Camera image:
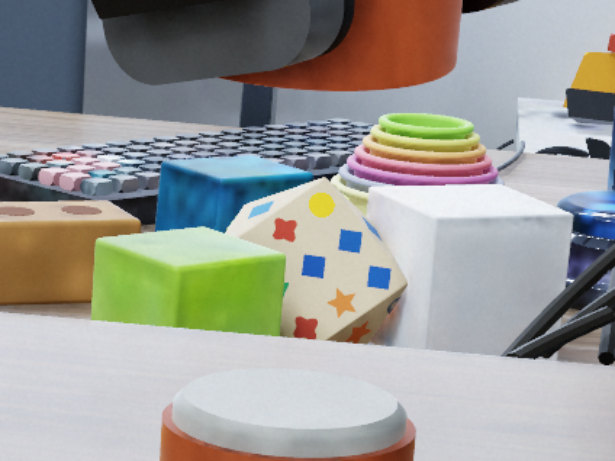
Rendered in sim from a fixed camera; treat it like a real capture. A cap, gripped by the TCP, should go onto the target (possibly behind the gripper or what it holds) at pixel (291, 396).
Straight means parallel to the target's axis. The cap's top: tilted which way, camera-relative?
Toward the camera.

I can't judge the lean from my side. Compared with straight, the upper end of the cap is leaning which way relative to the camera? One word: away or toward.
toward

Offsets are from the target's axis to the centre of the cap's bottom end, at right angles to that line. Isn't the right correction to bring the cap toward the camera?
No

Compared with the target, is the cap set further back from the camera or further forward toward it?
Further forward
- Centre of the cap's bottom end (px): [307, 53]
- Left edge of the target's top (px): [174, 388]
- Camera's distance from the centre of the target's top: 23.8 cm
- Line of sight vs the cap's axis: 77°
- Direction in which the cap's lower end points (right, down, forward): [-0.05, 0.90, 0.43]

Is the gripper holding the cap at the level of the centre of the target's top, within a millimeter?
No
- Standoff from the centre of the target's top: 33 mm
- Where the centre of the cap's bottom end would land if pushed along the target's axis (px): [281, 399]
